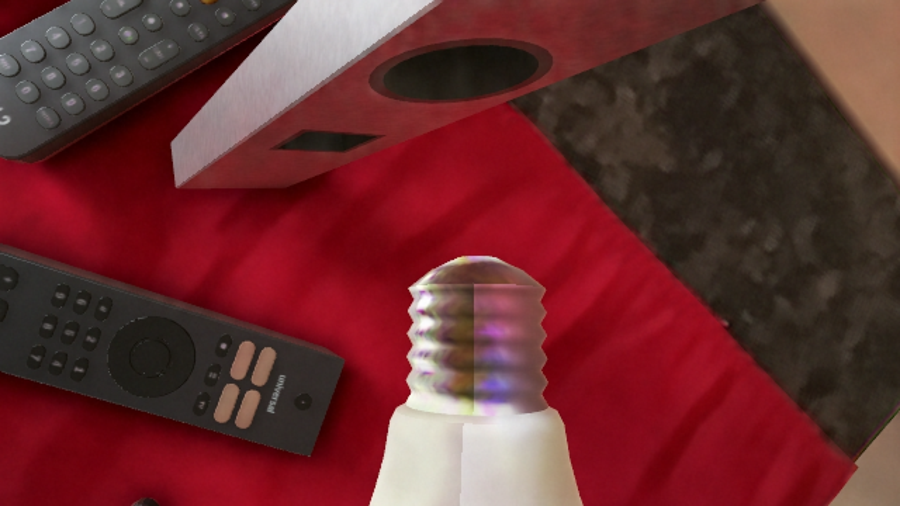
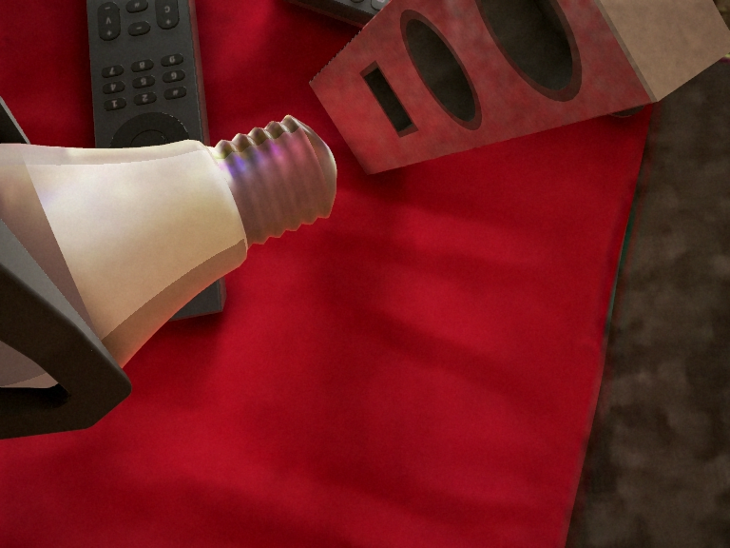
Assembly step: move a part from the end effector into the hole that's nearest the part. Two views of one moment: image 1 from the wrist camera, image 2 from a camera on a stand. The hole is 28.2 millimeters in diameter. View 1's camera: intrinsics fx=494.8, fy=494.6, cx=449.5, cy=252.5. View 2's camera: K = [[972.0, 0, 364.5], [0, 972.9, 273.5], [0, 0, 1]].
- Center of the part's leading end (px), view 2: (329, 158)
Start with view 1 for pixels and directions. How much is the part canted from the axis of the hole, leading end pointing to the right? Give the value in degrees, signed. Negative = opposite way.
+6
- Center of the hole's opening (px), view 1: (460, 76)
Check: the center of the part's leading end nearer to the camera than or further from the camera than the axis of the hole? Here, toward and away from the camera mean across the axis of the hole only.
Further
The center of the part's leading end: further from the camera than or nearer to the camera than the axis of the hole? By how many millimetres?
Further, 5 mm
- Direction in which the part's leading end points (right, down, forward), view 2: [0.89, -0.38, 0.24]
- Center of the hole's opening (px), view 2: (440, 71)
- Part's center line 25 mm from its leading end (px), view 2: (233, 195)
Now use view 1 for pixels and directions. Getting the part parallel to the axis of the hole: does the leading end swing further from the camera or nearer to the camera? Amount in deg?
Nearer, 11°
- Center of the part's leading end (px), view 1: (476, 259)
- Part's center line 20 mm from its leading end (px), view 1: (476, 364)
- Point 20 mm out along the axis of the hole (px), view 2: (372, 115)
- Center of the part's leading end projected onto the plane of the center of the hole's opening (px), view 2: (442, 84)
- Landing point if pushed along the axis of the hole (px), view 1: (460, 85)
